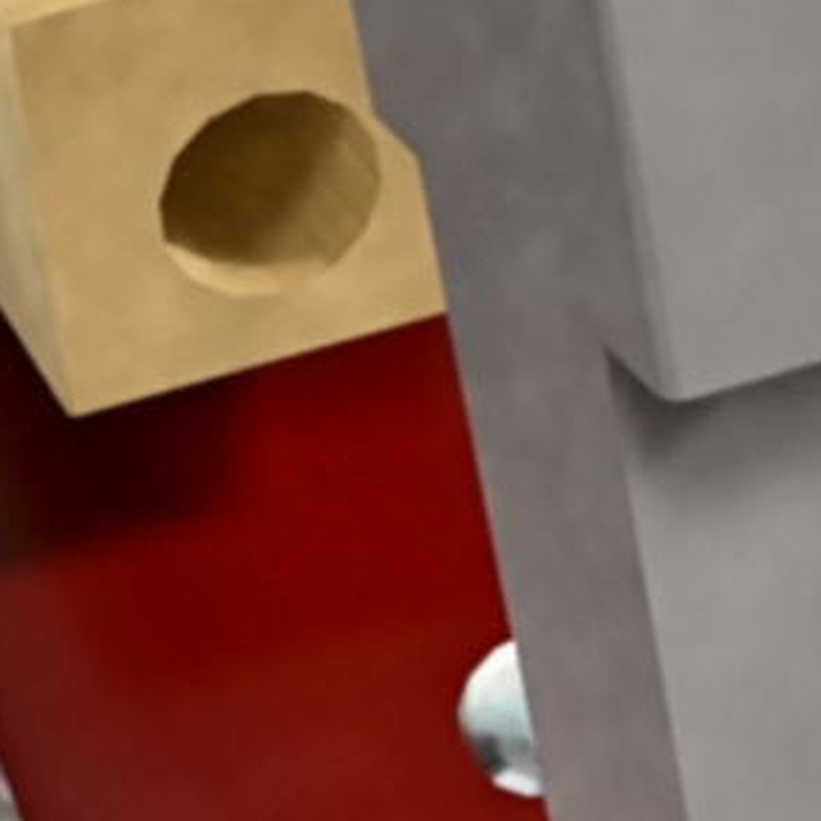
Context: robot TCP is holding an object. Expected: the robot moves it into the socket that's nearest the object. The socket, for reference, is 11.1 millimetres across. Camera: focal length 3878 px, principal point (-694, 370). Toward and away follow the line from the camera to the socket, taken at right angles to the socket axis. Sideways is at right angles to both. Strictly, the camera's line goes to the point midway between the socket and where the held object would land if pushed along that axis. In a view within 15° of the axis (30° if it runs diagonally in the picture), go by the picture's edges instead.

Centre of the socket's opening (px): (270, 194)
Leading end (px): (535, 698)
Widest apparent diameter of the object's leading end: 173 px
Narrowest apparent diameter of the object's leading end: 133 px
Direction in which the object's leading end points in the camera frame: [-0.11, -0.43, 0.90]
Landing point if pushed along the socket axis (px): (277, 353)

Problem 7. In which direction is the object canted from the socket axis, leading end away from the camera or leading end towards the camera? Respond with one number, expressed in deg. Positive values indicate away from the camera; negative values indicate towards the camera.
2.5

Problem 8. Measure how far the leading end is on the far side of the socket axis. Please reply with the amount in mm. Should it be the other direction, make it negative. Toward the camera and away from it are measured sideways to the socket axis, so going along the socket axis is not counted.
7.7

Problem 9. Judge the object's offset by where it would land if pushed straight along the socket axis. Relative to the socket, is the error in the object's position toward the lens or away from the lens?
Away from the lens
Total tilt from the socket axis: 2.6°
